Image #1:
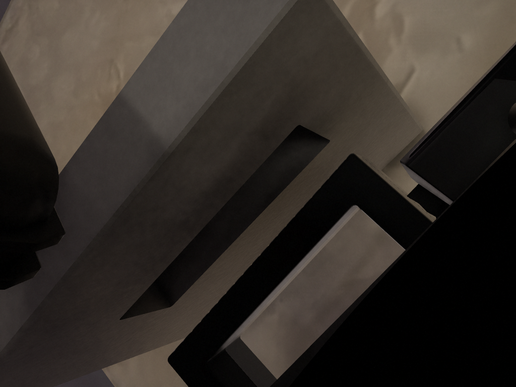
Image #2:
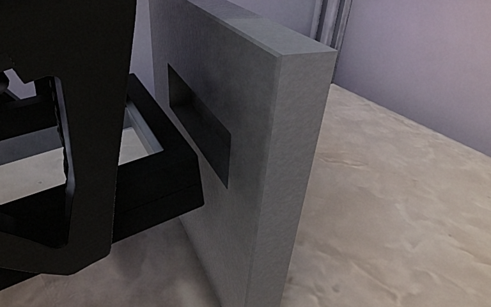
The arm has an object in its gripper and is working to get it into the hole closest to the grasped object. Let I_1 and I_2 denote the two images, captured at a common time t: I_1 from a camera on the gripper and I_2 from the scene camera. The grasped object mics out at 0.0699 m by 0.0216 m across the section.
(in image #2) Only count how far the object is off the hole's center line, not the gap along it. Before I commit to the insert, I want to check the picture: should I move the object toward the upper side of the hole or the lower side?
Move it toward the upper side in the picture.
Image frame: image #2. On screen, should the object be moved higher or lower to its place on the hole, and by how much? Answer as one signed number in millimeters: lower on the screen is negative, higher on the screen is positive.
+3.3 mm
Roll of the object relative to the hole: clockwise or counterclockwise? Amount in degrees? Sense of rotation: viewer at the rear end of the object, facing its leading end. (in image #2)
1° clockwise
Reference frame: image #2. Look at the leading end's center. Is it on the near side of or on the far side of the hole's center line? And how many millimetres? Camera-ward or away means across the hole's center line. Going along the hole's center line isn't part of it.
2.9 mm to the near side
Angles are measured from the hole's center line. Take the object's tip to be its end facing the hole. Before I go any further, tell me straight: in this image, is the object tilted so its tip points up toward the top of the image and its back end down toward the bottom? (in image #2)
Yes
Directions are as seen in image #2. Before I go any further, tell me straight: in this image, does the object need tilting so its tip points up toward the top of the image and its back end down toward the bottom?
No
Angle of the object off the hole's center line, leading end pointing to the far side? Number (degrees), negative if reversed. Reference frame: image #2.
-1
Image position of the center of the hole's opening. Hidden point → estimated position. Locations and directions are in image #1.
[224, 231]
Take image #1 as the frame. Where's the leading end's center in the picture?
[266, 257]
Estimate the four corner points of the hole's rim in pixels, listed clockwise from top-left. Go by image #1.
[298, 124], [330, 140], [171, 306], [118, 320]
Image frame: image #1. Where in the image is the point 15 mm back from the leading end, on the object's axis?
[308, 300]
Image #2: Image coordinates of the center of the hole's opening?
[193, 117]
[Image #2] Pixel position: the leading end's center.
[165, 129]
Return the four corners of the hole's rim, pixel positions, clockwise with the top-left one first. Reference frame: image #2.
[167, 62], [231, 134], [227, 190], [169, 106]
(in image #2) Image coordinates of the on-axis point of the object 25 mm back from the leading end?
[98, 150]
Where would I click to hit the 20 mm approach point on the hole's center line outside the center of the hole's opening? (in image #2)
[143, 124]
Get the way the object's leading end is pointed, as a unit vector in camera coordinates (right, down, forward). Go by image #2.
[0.87, -0.32, 0.38]
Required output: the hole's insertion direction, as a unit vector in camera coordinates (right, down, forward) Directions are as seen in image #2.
[0.89, -0.18, 0.42]
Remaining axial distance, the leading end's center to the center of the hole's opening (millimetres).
12.9 mm
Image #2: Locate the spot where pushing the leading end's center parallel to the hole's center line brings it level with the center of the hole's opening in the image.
[196, 124]
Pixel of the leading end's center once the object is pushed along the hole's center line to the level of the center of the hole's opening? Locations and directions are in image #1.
[236, 220]
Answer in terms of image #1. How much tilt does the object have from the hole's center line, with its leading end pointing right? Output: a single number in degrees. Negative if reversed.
-6
